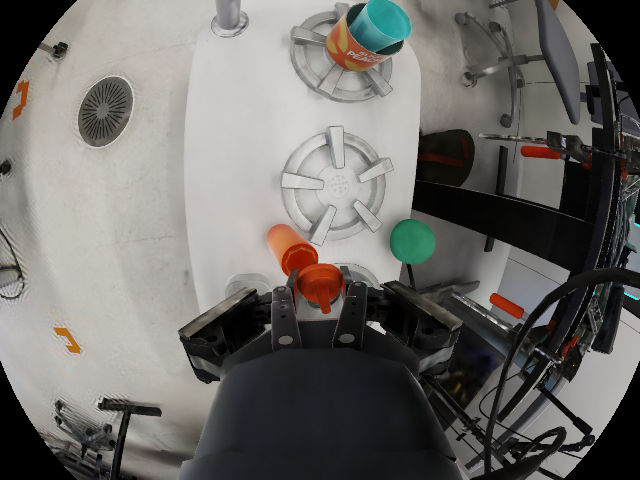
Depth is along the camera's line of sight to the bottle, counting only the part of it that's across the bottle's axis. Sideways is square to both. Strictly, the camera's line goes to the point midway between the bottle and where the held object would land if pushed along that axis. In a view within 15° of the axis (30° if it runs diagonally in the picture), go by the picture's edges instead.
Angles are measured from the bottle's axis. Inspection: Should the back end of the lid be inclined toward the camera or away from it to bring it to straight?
The back end should be inclined 10° toward the camera.
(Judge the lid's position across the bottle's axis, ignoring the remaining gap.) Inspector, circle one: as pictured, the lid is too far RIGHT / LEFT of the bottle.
Right
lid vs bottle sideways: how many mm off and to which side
5.4 mm, right
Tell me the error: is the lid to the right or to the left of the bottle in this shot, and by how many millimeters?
To the right, 5.4 millimeters
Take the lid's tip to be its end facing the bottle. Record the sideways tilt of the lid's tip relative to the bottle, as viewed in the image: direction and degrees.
Right, 18°
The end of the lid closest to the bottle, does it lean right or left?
It leans right.
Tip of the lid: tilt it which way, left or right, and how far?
18° to the left
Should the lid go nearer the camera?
Yes
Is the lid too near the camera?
No
